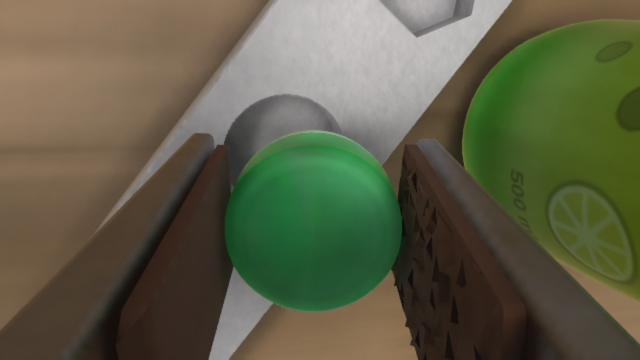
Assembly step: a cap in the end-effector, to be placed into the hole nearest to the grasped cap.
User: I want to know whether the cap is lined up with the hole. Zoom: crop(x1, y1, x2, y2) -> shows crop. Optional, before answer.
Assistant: crop(130, 0, 440, 310)
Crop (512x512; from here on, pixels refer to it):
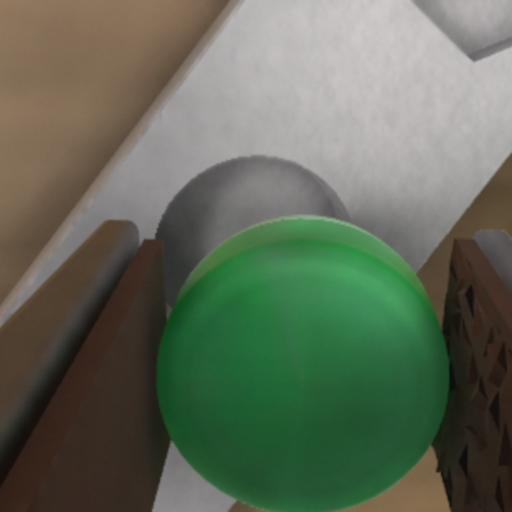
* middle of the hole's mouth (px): [257, 260]
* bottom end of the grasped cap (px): [303, 338]
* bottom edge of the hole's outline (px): [259, 358]
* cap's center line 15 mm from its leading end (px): [303, 389]
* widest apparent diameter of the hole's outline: 208 px
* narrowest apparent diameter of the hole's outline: 198 px
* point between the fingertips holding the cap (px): [303, 342]
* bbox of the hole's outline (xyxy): [152, 155, 356, 357]
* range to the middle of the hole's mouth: 12.1 cm
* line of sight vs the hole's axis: 17 degrees
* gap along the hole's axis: 29.0 mm
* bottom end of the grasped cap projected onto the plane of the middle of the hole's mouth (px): [257, 277]

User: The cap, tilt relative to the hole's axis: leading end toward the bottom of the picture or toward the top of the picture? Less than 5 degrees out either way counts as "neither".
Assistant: neither

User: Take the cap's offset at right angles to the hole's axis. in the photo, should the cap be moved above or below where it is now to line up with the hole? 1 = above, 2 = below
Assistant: 1

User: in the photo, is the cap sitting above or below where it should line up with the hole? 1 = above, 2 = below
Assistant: 2

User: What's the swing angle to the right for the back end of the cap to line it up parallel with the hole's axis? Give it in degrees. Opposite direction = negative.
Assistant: 14
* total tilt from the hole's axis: 14 degrees
